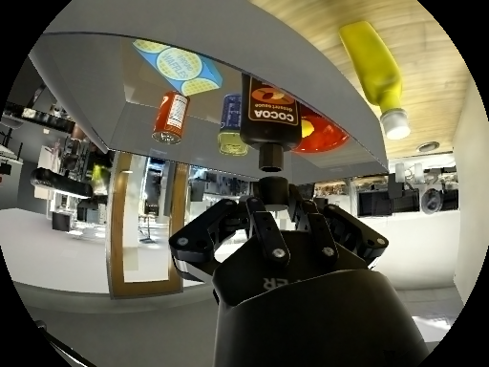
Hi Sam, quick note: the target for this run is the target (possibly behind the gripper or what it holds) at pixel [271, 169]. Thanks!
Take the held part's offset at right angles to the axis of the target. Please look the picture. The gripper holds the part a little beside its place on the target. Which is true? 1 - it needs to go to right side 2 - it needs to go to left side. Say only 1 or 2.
2
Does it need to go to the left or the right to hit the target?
left
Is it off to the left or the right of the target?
right
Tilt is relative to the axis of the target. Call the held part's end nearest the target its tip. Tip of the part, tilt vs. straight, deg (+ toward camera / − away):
-11°
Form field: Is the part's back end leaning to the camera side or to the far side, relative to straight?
The back end leans 11° to the camera side.
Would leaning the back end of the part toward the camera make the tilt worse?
Yes
